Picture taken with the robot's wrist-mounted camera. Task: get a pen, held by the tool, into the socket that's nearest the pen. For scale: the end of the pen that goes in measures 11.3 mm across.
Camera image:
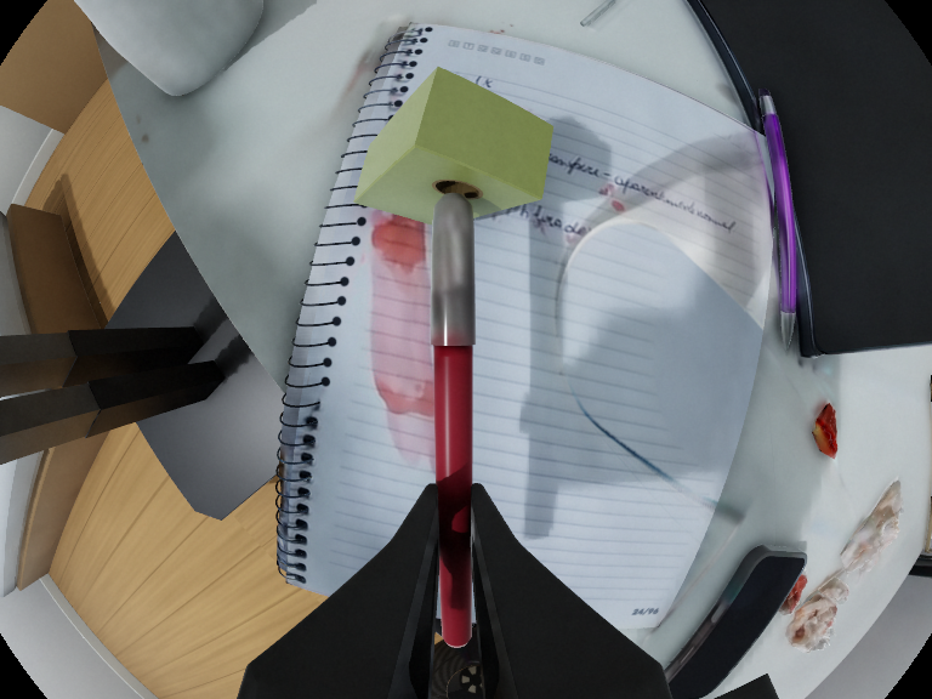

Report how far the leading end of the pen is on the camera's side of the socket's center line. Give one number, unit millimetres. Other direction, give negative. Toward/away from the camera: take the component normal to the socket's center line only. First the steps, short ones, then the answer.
Leading end at (453, 194), socket at (457, 190)
Gap along the axis ≈ 1.6 mm
Pushed straight in, it lands at (454, 189)
Its miss has a component of 0.2 px toward the camera
Scale that way ≈ 1.25 px/mm
Offset = 0.2 / 1.25 = 0.2 mm
=> 0.2
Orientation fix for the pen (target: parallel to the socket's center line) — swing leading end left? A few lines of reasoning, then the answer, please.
Leading end at (453, 194)
50 mm back along its center line: (453, 380)
If it were straight, that would be at (416, 376)
The difference has a component of 36.9 px right
At about 3.79 px/mm, that's 36.9 / 3.79 = 9.7 mm
Its rear end leans asin(9.7 / 50) = 11° that way, so its leading end points left
=> no
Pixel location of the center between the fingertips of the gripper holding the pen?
(454, 498)
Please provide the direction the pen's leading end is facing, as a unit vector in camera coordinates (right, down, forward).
[0.00, -1.00, -0.07]
